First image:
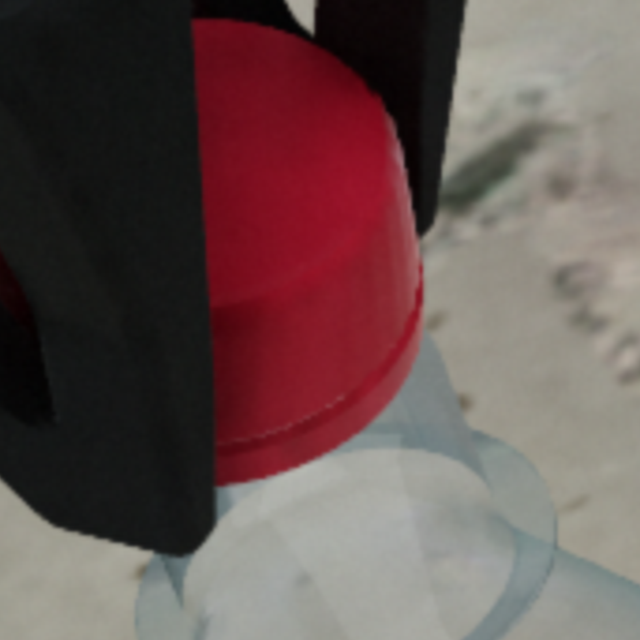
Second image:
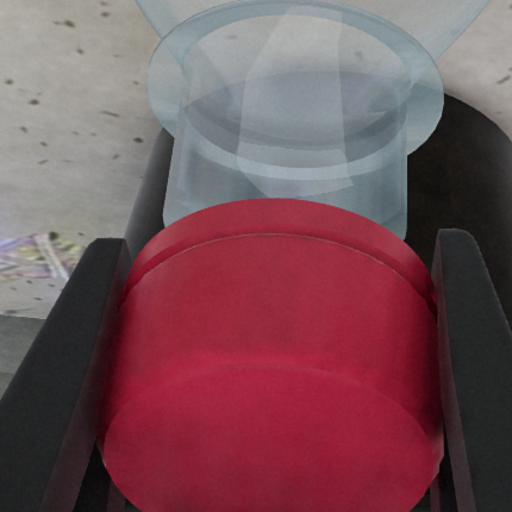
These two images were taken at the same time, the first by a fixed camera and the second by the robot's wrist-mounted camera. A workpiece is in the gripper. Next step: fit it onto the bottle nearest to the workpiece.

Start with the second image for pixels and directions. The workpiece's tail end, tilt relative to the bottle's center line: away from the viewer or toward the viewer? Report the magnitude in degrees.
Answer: 14 degrees toward
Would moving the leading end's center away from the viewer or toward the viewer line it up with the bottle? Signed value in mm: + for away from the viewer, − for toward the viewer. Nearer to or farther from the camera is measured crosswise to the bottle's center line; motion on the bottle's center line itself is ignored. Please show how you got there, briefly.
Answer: The second image: leading end at (281, 308), bottle at (284, 226)
The first image: leading end at (211, 328), bottle at (282, 410)
Let g be the gap along the axis, d the offset away from the second image's camera, and s the offset to the right in the second image
s ≈ 0.3 mm
In the second image it looks 8.2 mm out along the axis: 0.87 g + 0.49 d = 8.2
In the first image it looks -2.7 mm across the axis (right is positive): -0.61 d - 0.8 s = -2.7
Solving: g = 7.2 mm, d = 4.0 mm
Answer: -4.0
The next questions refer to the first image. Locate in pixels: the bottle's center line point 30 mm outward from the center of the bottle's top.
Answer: (161, 100)
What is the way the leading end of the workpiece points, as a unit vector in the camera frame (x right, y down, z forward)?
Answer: [0.05, 0.66, 0.75]
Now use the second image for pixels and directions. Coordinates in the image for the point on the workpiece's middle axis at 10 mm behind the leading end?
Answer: (274, 391)
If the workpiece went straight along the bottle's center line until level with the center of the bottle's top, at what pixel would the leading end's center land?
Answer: (286, 245)
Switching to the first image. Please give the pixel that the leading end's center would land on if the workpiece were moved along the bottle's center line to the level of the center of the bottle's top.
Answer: (240, 401)
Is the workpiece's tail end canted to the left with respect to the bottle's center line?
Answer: No
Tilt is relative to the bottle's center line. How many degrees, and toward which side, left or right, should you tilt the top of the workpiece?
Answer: 9 degrees, left
